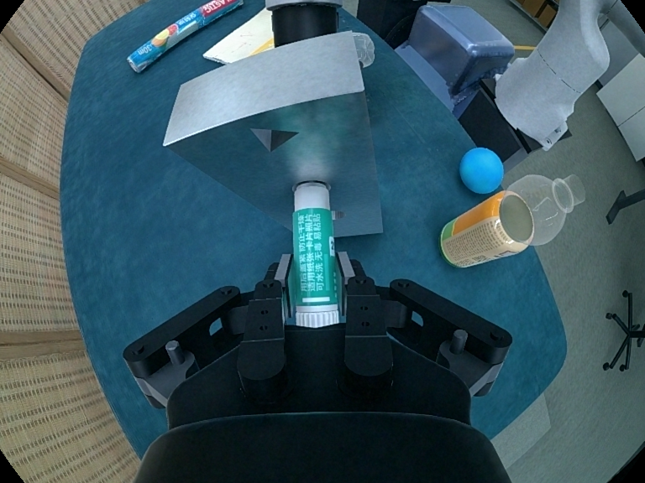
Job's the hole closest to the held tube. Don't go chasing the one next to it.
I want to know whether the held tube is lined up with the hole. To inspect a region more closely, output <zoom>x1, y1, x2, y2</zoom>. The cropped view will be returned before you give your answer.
<zoom>190, 150, 390, 350</zoom>
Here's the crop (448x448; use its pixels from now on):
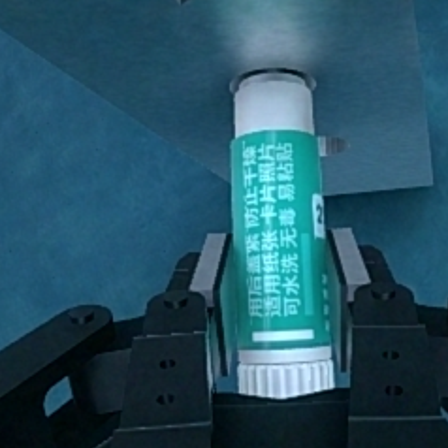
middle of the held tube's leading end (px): x=272, y=85
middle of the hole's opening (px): x=272, y=86
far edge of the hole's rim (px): x=273, y=102
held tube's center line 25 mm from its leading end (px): x=276, y=171
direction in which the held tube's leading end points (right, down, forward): [-0.05, -0.98, 0.19]
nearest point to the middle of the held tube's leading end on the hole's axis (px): x=272, y=91
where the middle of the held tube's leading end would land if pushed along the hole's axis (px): x=272, y=80

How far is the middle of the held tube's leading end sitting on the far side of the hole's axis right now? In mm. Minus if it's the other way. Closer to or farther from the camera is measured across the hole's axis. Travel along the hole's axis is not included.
-4.0

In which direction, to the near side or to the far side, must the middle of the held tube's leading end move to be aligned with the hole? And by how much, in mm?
far side, 4.0 mm
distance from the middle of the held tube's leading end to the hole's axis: 4.0 mm
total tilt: 1 deg
